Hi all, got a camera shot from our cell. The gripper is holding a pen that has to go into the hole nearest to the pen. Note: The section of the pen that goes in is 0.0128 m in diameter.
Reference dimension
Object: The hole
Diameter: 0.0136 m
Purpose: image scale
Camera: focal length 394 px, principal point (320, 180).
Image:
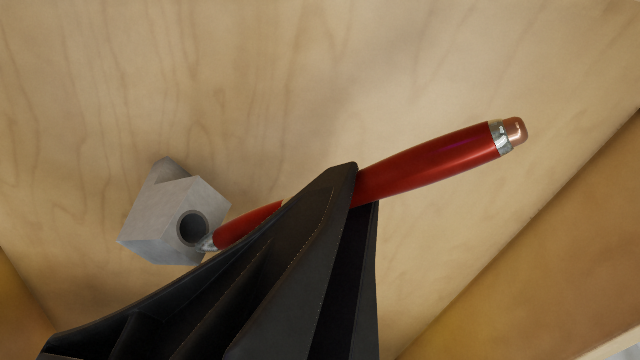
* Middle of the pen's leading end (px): (197, 247)
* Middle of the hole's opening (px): (193, 228)
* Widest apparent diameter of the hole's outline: 30 px
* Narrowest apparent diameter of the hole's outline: 27 px
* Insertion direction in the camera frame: [-0.77, 0.12, 0.63]
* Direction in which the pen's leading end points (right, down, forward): [-0.81, 0.32, 0.49]
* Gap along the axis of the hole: 2.4 mm
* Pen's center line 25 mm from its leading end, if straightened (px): (233, 247)
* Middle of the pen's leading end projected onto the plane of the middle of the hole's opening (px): (194, 247)
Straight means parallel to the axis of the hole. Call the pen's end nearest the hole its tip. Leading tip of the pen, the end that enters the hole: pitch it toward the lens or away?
Away
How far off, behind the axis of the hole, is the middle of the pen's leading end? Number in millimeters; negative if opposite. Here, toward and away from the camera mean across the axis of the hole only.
0.7
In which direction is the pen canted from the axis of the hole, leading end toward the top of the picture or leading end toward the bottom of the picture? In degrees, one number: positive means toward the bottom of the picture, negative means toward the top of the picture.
13
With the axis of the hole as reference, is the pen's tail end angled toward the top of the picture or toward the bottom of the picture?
Up
